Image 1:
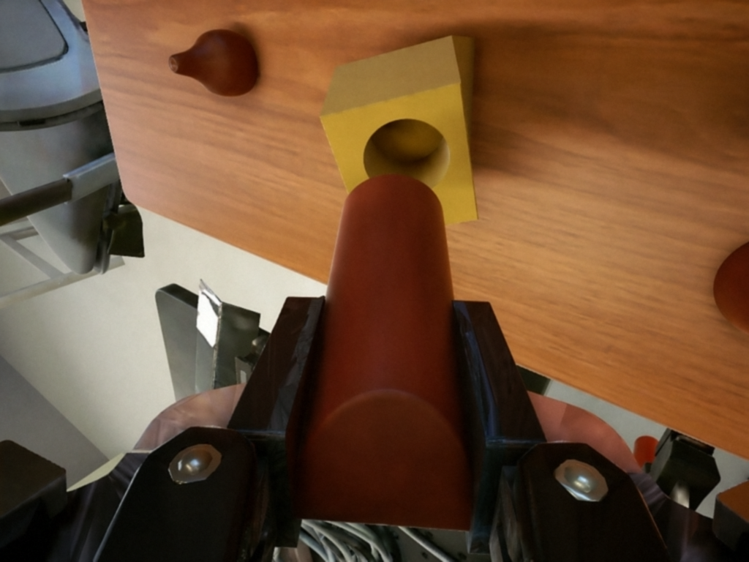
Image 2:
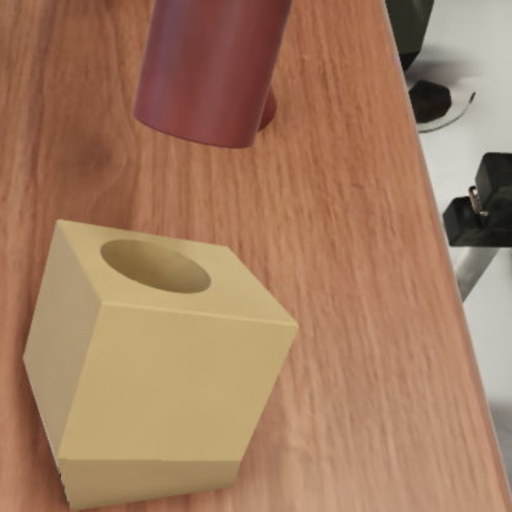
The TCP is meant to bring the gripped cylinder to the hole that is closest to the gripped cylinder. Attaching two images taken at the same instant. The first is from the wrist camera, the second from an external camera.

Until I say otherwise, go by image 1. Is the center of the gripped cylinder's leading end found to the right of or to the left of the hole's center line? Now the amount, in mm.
Left, 3.5 mm
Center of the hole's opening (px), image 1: (406, 160)

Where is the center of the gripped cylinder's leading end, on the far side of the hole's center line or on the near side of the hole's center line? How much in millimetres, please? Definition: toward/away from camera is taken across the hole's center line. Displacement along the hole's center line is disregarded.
Near side, 2.1 mm
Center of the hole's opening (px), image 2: (156, 265)
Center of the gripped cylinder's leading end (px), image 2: (193, 128)
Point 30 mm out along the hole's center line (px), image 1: (405, 217)

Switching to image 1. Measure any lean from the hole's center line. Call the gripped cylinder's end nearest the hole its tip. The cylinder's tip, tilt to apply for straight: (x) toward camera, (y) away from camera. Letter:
x

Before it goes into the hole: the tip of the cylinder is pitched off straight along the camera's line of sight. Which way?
Away from the lens
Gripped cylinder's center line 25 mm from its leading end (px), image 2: (222, 4)
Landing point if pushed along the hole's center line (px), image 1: (395, 154)
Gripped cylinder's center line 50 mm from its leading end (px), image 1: (387, 373)
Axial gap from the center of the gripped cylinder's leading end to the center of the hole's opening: 34.0 mm
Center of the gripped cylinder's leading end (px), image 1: (392, 219)

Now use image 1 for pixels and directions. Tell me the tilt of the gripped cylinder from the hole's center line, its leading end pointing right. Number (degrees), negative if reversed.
-1
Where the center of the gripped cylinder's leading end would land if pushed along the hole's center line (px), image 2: (149, 269)
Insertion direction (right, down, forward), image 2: [-0.30, 0.84, 0.45]
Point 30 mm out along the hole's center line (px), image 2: (194, 144)
